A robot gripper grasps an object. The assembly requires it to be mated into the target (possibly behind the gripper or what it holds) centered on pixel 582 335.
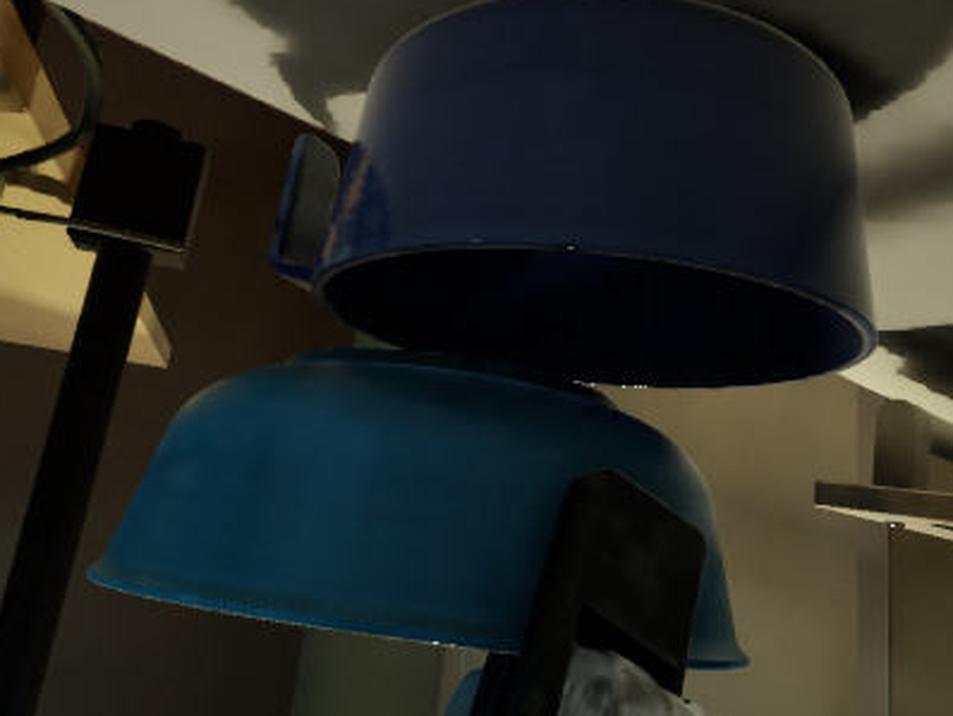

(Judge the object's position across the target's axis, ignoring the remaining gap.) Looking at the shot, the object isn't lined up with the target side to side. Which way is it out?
Left
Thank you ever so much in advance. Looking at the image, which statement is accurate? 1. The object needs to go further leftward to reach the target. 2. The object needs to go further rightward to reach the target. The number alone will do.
2
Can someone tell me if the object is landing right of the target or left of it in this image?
It's landing left of it.
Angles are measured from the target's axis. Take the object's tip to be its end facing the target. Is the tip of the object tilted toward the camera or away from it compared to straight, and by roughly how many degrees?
Away from the camera, 2°
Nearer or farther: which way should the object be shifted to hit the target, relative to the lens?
Nearer
